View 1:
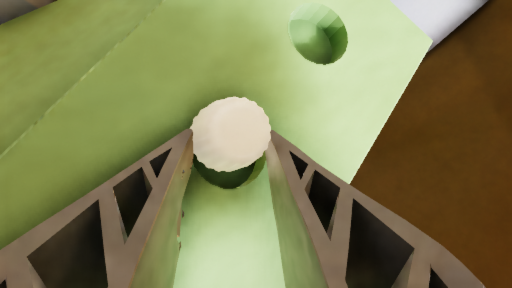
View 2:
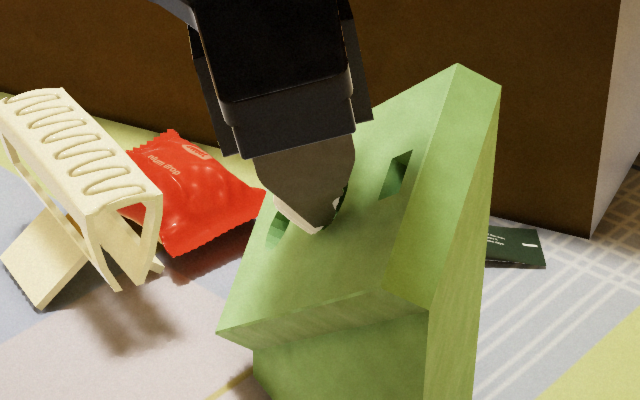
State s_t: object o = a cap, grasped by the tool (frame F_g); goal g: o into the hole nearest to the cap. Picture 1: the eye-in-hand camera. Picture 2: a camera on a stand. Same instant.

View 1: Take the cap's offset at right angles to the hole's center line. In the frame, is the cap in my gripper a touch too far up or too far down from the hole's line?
up
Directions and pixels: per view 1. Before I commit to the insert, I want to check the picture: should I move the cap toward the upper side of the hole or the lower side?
Move it toward the lower side in the picture.
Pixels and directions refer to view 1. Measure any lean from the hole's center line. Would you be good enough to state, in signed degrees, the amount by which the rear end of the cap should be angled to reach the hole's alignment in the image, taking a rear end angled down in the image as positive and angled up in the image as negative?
-6.5°
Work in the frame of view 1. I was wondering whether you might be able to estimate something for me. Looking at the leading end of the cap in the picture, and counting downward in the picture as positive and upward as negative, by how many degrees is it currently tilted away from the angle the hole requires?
-6.5°
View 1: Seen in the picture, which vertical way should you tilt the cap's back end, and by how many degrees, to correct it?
Up, 6.5°
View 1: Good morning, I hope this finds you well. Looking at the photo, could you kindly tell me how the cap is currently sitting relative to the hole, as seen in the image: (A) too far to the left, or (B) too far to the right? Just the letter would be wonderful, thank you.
A
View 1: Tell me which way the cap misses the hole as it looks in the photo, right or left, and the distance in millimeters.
Left, 1.6 millimeters
